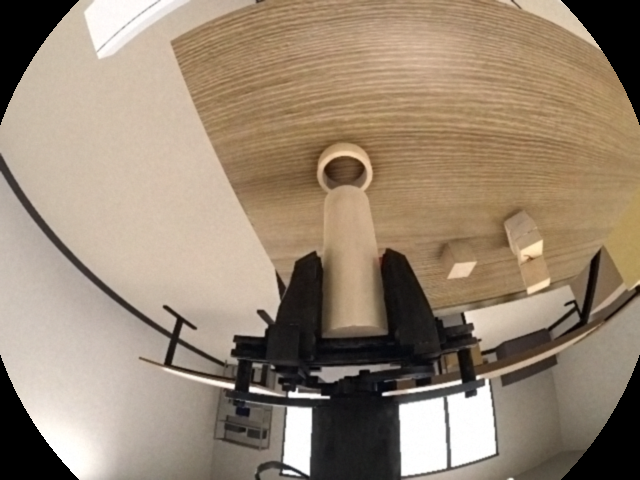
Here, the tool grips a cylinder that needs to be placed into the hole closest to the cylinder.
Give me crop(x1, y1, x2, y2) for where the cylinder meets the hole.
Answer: crop(230, 140, 550, 460)
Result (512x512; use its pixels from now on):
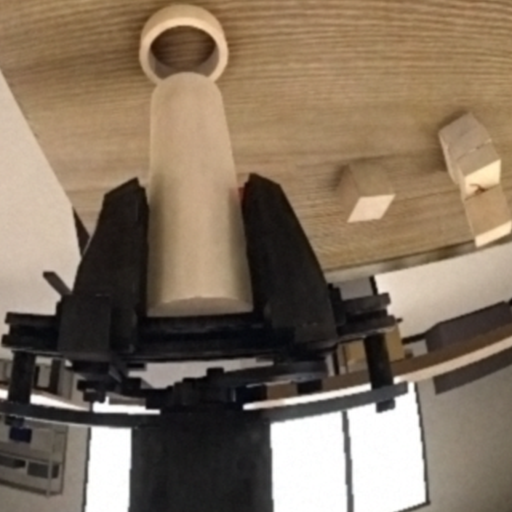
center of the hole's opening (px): (183, 57)
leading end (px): (186, 101)
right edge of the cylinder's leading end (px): (221, 98)
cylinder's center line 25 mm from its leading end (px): (189, 143)
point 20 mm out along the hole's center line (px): (186, 82)
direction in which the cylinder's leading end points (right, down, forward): [0.03, -0.73, 0.68]
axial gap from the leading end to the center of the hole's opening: 26 mm
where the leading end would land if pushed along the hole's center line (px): (183, 66)
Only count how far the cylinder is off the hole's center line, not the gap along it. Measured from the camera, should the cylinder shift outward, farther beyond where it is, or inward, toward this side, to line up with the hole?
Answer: Inward
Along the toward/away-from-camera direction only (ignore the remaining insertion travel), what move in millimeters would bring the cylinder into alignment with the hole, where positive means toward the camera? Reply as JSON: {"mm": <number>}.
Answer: {"mm": 5}
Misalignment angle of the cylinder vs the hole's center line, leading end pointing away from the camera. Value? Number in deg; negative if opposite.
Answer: 0.9
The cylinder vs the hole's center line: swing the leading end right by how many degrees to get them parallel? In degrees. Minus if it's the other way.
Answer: 0.6
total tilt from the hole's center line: 1.1°
